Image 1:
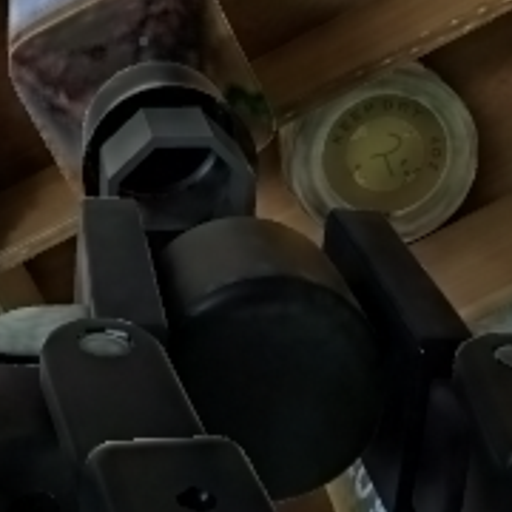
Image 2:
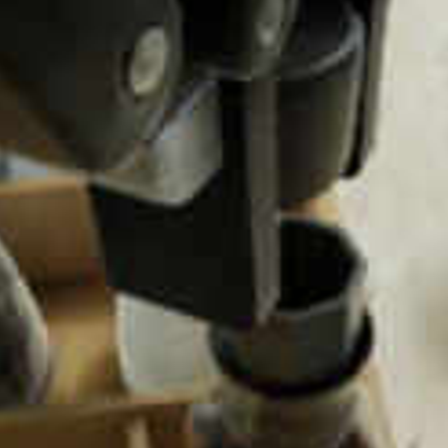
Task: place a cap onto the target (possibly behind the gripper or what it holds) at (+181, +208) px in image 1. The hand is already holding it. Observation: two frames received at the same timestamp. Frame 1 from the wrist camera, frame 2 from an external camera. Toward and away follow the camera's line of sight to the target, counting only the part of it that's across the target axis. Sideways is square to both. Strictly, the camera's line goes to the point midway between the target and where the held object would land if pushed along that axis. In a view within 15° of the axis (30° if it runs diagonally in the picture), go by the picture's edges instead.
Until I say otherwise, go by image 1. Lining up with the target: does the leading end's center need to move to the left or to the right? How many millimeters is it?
Left, 2 mm

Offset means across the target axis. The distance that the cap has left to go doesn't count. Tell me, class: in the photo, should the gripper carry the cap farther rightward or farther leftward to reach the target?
It should carry it farther leftward.

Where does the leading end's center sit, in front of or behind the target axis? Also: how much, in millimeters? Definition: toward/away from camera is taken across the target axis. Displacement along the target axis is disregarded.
Behind, 7 mm

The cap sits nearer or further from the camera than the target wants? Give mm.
Further, 7 mm.
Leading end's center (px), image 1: (238, 318)
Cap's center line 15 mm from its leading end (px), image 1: (263, 381)
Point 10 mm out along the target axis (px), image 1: (191, 236)
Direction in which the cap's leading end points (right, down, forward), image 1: [-0.04, -0.22, 0.97]
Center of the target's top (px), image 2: (292, 263)
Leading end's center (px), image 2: (245, 147)
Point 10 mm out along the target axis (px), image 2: (294, 212)
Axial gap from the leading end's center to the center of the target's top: 23 mm
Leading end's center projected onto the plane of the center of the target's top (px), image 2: (247, 272)
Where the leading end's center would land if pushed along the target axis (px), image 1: (210, 245)

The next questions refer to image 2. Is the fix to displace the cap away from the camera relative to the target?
Yes

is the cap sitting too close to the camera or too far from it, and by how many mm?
too close to the camera, 2 mm
